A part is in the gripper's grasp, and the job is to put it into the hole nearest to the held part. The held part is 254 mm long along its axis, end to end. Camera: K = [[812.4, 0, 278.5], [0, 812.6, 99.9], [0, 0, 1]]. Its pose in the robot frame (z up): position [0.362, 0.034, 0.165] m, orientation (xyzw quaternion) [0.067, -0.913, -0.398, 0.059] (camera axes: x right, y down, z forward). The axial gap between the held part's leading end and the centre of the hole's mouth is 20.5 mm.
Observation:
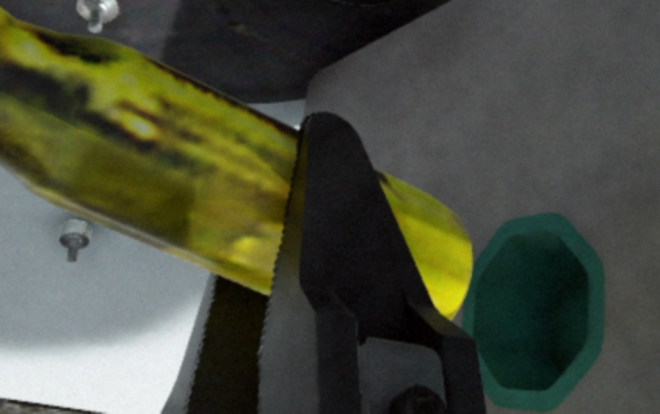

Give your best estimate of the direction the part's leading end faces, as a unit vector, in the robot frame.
[-0.92, 0.34, 0.19]
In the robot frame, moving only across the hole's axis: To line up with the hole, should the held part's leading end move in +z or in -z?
-z
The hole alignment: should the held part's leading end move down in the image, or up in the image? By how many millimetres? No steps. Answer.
0.1 mm up
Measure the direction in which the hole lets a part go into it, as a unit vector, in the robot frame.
[-0.94, 0.34, 0.00]
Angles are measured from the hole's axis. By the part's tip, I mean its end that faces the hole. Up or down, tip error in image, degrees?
Down 9°
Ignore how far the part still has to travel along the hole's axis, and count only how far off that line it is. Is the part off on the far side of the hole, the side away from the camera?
No
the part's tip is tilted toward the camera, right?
yes
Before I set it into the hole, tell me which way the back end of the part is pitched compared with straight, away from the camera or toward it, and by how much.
Away from the camera by 7°
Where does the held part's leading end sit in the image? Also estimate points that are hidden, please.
(441, 286)
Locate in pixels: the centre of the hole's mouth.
(526, 308)
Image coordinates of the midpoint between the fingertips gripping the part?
(290, 154)
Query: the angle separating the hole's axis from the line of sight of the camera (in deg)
47
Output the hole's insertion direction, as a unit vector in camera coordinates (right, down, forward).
[0.87, 0.30, 0.40]
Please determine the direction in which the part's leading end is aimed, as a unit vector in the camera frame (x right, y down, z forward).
[0.86, 0.44, 0.26]
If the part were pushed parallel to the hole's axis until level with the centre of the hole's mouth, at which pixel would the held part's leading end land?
(541, 313)
